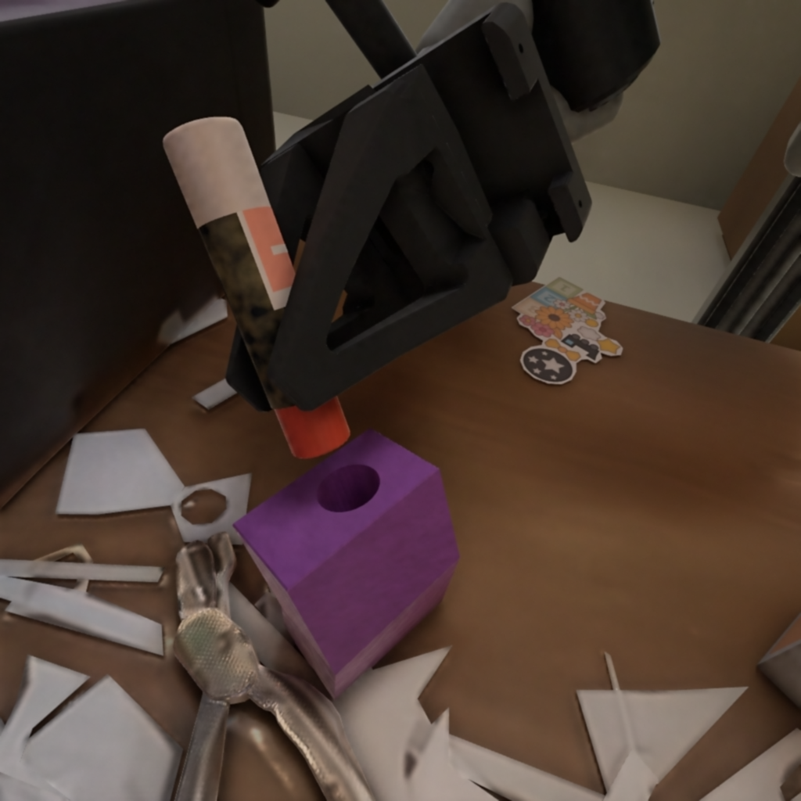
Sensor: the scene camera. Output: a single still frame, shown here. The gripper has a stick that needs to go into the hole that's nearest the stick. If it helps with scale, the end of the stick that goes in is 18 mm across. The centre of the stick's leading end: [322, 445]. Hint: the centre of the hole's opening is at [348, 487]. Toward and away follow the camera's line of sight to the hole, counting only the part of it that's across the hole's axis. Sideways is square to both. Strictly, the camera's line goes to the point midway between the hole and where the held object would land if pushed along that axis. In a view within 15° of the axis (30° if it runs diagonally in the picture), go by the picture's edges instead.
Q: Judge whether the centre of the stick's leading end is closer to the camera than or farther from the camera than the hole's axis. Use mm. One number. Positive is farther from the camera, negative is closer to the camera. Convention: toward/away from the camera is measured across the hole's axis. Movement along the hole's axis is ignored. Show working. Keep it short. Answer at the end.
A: Leading end at [322, 445], hole at [348, 487]
Gap along the axis ≈ 13.9 mm
Pushed straight in, it lands at [336, 480]
Its miss has a component of 10.3 px farther from the camera
Scale that way ≈ 2.27 px/mm
Offset = 10.3 / 2.27 = 4.5 mm
So: 4.5
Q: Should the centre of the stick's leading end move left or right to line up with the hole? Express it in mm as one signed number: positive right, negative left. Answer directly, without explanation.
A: 2.4
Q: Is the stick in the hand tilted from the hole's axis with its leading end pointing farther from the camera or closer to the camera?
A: closer
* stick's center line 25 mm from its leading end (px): [290, 361]
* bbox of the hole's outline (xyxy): [316, 464, 380, 512]
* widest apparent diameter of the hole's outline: 66 px
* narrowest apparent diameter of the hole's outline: 43 px
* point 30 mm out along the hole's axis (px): [316, 403]
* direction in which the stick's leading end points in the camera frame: [0.30, 0.91, 0.28]
